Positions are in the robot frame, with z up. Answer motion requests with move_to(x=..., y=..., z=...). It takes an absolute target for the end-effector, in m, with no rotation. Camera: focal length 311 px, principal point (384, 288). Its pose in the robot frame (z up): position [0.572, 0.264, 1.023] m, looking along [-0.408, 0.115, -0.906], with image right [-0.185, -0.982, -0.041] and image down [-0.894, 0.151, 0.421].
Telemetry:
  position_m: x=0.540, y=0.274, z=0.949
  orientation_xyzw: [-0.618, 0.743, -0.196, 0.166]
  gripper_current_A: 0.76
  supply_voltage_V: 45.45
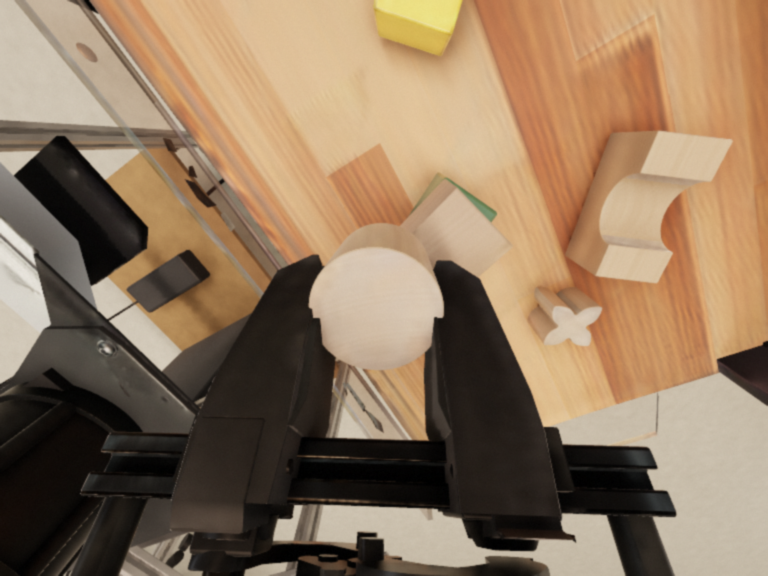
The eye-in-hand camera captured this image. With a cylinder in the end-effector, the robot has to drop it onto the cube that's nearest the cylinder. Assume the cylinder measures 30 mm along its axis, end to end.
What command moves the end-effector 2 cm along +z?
move_to(x=0.540, y=0.274, z=0.969)

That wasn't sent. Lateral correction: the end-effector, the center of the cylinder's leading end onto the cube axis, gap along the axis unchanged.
move_to(x=0.536, y=0.249, z=0.949)
